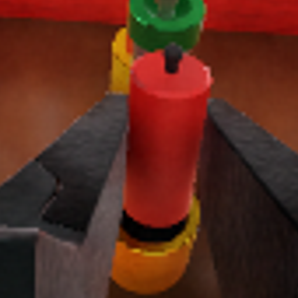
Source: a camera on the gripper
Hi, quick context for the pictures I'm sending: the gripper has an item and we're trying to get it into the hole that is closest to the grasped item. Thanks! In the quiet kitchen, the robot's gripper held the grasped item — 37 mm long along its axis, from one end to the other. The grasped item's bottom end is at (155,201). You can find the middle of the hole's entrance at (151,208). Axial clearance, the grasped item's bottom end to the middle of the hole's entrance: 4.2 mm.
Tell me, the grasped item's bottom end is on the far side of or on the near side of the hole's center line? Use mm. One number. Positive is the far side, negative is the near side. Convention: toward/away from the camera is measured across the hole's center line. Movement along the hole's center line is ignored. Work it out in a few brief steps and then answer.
Bottom at (155,201), hole at (151,208)
Gap along the axis ≈ 4.2 mm
Pushed straight in, it lands at (153,212)
Its miss has a component of 3.6 px to the near side
Scale that way ≈ 4.32 px/mm
Offset = 3.6 / 4.32 = 0.8 mm
=> -0.8
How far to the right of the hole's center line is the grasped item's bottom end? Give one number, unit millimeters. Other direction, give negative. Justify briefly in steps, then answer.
Bottom at (155,201), hole at (151,208)
Gap along the axis ≈ 4.2 mm
Pushed straight in, it lands at (153,212)
Its miss has a component of 2.9 px right
Scale that way ≈ 4.87 px/mm
Offset = 2.9 / 4.87 = 0.6 mm
=> 0.6
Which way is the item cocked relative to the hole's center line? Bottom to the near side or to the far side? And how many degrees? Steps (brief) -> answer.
Bottom at (155,201)
30 mm back along its center line: (169,80)
If it were straight, that would be at (172,105)
The difference has a component of 26.5 px to the far side
At about 4.4 px/mm, that's 26.5 / 4.4 = 6.0 mm
Its back end leans asin(6.0 / 30) = 12° that way, so its bottom points to the near side
=> near side, 12°
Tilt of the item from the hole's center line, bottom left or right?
right
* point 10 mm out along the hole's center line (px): (156,181)
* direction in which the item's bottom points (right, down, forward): [-0.06, 0.85, 0.53]
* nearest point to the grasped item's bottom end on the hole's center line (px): (153,197)
